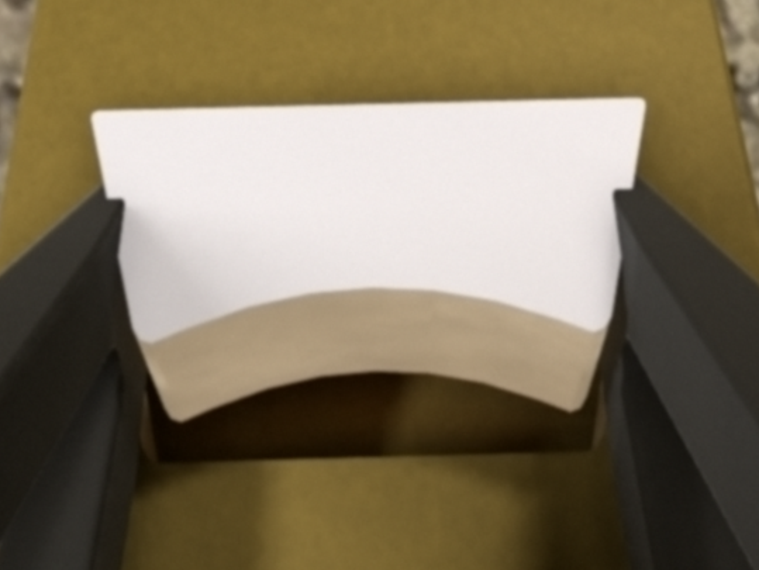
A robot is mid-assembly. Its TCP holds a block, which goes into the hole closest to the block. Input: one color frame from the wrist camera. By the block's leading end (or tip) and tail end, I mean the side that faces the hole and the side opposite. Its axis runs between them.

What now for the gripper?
It's lined up and straight, so push it straight in.
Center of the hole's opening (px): x=370, y=315
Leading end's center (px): x=374, y=303
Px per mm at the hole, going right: 10.8
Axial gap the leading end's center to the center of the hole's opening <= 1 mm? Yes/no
Yes
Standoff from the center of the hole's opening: 0.9 mm
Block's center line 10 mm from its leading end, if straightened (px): x=371, y=259
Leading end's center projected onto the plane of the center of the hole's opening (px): x=374, y=306
